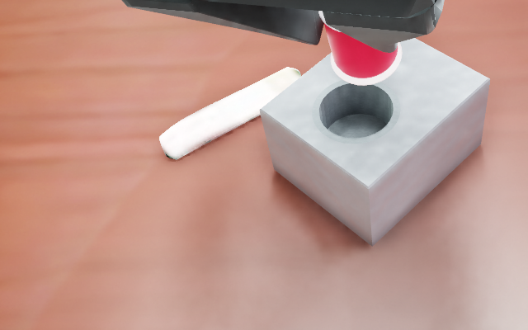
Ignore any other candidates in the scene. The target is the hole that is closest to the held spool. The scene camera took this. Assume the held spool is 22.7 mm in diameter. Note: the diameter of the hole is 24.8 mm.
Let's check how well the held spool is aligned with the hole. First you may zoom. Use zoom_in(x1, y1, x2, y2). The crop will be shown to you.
zoom_in(280, 0, 440, 160)
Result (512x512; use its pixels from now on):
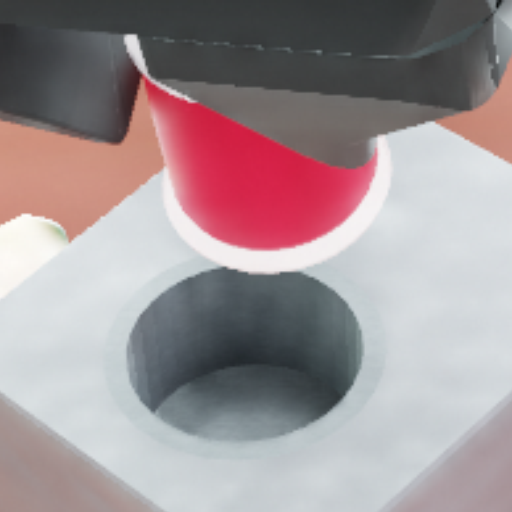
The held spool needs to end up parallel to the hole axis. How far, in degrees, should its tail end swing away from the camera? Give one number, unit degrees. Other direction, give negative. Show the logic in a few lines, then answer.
Lower end at (276,180)
10 mm back along its center line: (265,118)
If it were straight, that would be at (272,106)
The difference has a component of 10.8 px toward the camera
At about 7.12 px/mm, that's 10.8 / 7.12 = 1.5 mm
Its tail end leans asin(1.5 / 10) = 9° that way, so its lower end points away from the camera
Final answer: 9
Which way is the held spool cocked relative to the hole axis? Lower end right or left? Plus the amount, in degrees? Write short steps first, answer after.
Lower end at (276,180)
10 mm back along its center line: (265,118)
If it were straight, that would be at (272,106)
The difference has a component of 7.5 px left
At about 10.5 px/mm, that's 7.5 / 10.5 = 0.7 mm
Its tail end leans asin(0.7 / 10) = 4° that way, so its lower end points right
Final answer: right, 4°
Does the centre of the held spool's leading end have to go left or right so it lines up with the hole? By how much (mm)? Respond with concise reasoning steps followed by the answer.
Lower end at (276,180), hole at (243,350)
Gap along the axis ≈ 18.3 mm
Pushed straight in, it lands at (283,304)
Its miss has a component of 43.2 px right
Scale that way ≈ 9.53 px/mm
Offset = 43.2 / 9.53 = 4.5 mm
Final answer: left, 4.5 mm
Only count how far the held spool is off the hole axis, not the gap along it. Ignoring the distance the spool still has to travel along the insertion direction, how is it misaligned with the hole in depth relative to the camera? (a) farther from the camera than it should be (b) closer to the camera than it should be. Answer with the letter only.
a
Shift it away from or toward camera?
Toward
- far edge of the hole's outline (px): (238,264)
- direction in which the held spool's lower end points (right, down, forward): [0.23, 0.46, 0.85]
